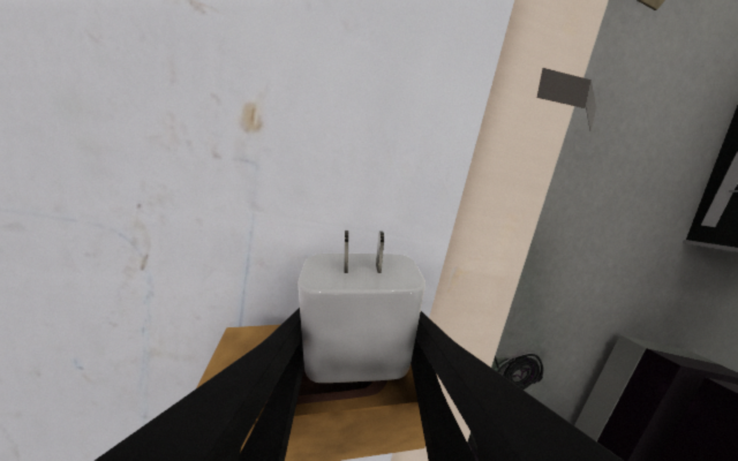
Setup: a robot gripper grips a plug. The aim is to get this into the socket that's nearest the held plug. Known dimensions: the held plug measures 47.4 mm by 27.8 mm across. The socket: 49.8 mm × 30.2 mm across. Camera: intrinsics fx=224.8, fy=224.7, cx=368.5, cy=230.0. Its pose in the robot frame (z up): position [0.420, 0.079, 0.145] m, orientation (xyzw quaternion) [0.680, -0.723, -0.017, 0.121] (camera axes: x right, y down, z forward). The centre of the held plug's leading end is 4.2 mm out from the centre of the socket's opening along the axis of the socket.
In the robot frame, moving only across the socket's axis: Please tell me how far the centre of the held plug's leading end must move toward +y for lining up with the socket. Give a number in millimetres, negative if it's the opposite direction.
+16
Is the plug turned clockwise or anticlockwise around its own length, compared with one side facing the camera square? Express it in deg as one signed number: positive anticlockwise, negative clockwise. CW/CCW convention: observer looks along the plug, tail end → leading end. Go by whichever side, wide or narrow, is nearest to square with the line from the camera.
+5
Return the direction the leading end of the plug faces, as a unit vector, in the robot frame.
[-0.98, 0.07, -0.21]
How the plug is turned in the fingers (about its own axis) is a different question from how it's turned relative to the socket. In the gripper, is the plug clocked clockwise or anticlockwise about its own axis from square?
anticlockwise
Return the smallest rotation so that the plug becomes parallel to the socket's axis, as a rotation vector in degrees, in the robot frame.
[-1, -6, 0]
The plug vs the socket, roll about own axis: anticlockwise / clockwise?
clockwise
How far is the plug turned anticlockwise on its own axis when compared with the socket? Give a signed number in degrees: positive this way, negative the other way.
-3
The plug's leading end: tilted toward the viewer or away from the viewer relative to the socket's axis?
toward
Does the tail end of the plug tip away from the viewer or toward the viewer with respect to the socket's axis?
away
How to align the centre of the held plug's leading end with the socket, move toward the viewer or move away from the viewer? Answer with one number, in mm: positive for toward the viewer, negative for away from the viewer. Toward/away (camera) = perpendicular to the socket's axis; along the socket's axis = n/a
-2
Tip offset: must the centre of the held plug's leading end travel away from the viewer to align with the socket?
yes
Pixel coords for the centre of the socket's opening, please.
(324, 359)
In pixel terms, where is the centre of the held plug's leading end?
(357, 355)
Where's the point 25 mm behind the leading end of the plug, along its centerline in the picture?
(359, 314)
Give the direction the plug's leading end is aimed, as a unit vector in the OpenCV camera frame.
[-0.06, 0.92, 0.38]
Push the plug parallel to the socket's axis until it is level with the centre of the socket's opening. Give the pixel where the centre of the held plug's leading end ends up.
(357, 360)
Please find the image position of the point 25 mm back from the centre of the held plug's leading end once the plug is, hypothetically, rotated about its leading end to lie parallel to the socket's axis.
(360, 319)
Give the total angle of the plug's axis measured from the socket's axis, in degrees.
6
